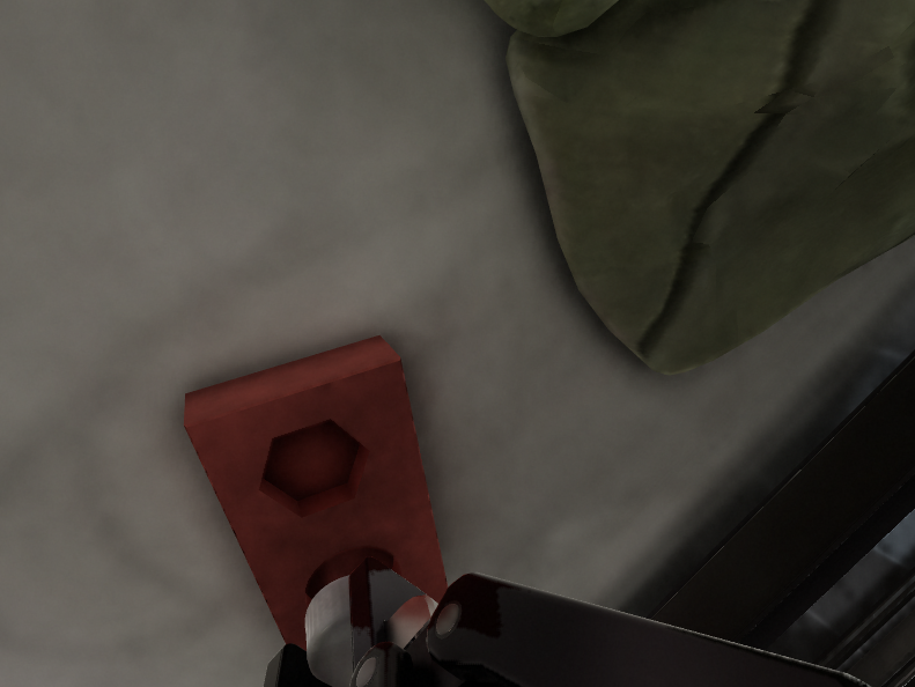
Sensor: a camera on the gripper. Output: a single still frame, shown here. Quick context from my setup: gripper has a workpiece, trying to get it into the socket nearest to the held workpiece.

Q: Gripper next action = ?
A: Tilt the workpiece's tail end 7° right and 7° away from the camera, pivoting on its leading end. Shift the workpiece 2 mm right and 5 mm away from the camera. Then push it straight in.
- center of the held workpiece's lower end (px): [358, 617]
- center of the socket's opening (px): [354, 586]
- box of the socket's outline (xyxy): [304, 546, 401, 624]
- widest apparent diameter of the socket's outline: 102 px
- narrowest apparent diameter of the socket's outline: 72 px
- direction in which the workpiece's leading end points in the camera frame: [-0.20, -0.36, 0.91]
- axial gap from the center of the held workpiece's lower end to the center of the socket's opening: 16 mm
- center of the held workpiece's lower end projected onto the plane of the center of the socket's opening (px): [344, 576]
